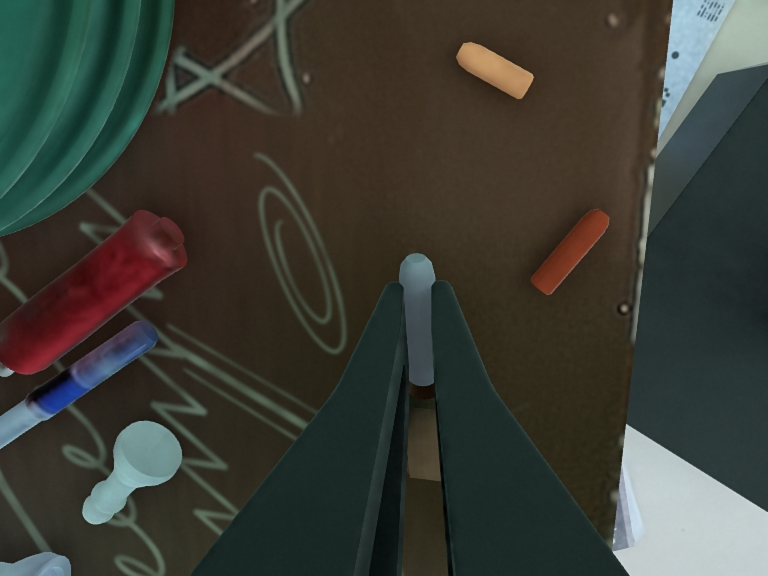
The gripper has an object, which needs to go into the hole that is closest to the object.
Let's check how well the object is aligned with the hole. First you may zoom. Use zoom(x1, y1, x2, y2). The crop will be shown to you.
zoom(350, 220, 540, 410)
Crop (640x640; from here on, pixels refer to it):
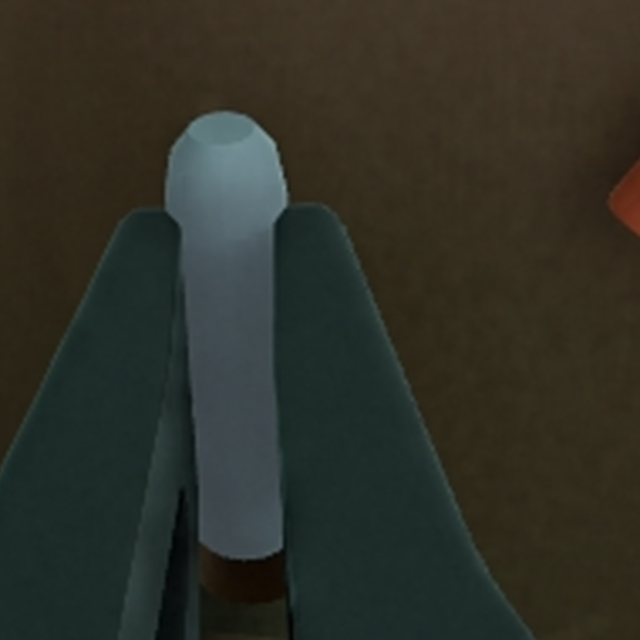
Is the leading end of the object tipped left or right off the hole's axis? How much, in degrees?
0°
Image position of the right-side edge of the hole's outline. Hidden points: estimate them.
(314, 554)
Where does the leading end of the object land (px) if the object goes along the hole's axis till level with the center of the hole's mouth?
(248, 555)
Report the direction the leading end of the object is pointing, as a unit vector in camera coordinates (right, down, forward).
[0.08, 0.85, 0.53]
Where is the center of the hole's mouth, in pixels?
(252, 557)
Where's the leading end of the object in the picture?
(247, 529)
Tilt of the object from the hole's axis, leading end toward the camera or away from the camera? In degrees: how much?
toward, 7°
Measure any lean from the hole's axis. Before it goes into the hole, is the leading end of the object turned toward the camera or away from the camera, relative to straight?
toward
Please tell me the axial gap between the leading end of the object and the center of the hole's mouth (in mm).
2.4 mm
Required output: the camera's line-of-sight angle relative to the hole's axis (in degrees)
42°
